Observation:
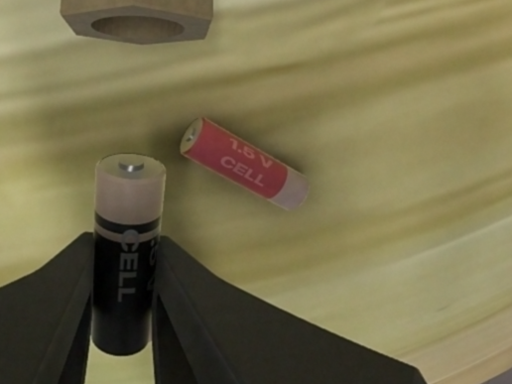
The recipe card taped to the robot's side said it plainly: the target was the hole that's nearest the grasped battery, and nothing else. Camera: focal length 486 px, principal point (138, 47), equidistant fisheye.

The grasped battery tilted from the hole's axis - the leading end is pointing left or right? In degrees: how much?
right, 1 deg
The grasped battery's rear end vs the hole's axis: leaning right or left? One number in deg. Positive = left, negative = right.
+1
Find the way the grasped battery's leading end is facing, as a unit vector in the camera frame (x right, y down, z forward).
[0.06, -0.98, -0.19]
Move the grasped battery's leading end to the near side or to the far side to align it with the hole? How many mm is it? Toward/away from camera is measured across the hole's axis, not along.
near side, 0.2 mm
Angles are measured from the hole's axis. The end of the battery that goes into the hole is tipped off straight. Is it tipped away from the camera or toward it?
toward
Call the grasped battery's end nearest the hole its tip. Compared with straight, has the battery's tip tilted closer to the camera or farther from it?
Closer to the camera.
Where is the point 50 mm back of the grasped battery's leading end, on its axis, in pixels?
(119, 337)
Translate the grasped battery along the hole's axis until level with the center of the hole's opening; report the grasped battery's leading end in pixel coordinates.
(137, 28)
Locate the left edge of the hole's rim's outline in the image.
(90, 26)
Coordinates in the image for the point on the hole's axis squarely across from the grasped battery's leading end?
(131, 160)
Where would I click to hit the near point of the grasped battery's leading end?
(130, 175)
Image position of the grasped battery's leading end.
(131, 160)
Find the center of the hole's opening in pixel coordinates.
(137, 28)
